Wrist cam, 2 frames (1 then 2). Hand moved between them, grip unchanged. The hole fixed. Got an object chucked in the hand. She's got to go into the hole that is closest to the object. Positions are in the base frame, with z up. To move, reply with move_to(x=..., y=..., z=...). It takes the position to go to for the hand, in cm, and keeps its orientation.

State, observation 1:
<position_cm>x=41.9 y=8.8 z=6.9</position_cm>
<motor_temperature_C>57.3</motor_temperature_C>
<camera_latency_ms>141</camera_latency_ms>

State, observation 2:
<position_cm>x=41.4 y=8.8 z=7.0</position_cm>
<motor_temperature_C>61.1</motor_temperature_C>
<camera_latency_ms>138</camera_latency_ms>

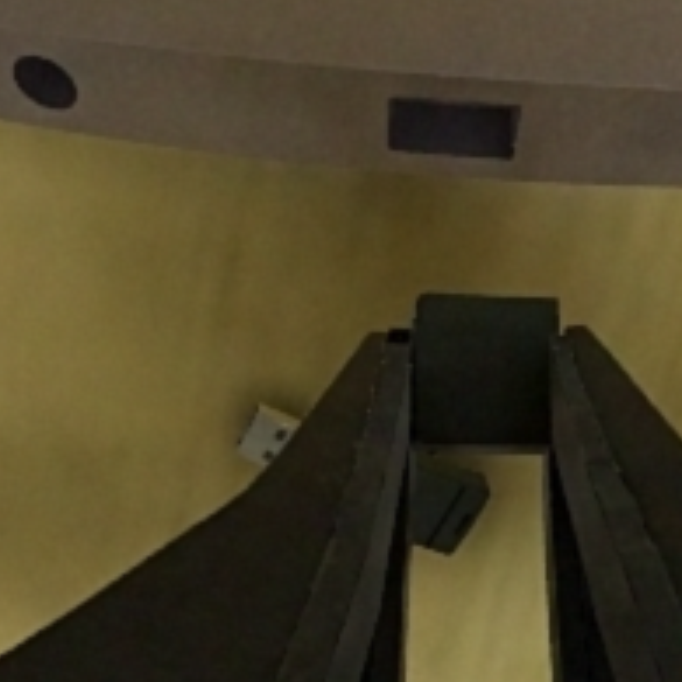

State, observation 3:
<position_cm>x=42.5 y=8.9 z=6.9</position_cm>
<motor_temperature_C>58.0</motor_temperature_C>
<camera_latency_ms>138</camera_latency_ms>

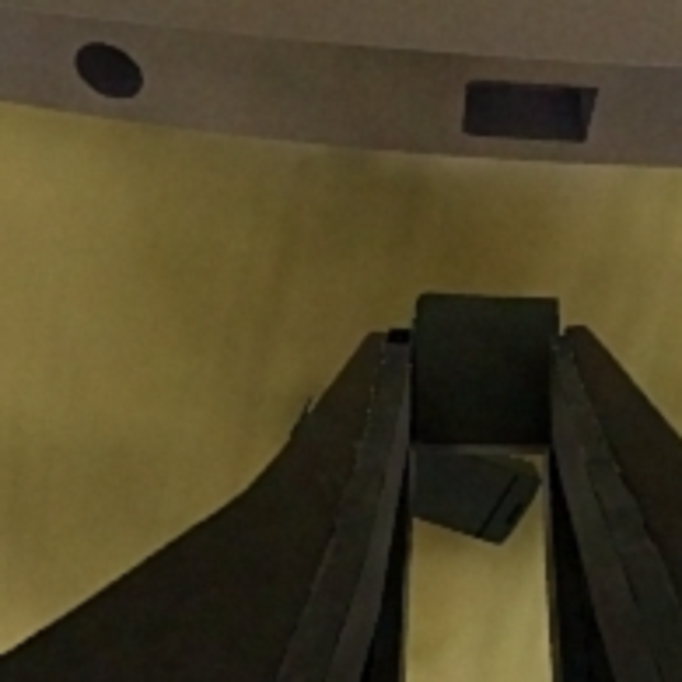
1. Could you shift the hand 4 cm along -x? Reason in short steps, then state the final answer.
Now at x=42.5 y=8.9 z=6.9
Move by x=-4.0 y=0.0 z=0.0
x: 42.5 - 4.0 = 38.5
y: 8.9 + 0.0 = 8.9
z: 6.9 + 0.0 = 6.9
=> move_to(x=38.5, y=8.9, z=6.9)
